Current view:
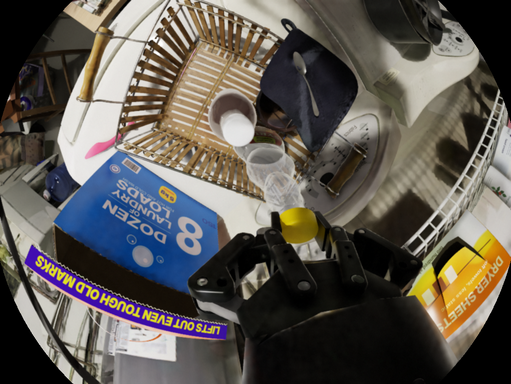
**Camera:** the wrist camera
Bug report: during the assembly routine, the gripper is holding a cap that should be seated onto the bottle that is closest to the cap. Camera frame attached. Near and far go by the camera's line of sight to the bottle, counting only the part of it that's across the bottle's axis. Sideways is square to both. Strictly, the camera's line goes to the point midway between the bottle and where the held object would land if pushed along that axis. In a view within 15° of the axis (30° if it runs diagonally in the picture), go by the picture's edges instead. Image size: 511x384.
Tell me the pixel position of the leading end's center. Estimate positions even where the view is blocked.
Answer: [296, 220]
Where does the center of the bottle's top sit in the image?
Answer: [290, 214]
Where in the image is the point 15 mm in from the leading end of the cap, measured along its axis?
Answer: [299, 233]
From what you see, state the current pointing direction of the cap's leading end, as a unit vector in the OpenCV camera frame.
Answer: [0.01, -0.66, 0.75]
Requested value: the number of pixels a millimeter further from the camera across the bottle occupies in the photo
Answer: 0.7
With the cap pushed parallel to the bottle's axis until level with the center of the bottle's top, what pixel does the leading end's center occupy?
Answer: [293, 213]
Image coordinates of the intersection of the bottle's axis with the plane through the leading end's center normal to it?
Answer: [293, 221]
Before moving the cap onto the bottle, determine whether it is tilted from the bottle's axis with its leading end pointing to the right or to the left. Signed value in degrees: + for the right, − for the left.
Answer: 13
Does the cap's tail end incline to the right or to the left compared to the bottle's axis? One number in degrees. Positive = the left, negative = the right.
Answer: 13
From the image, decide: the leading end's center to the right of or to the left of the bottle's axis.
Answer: right
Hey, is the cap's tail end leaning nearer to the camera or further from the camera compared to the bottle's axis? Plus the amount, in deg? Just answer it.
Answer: further, 2°
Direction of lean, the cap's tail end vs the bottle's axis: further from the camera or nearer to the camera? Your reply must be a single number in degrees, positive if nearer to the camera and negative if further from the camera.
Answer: -2
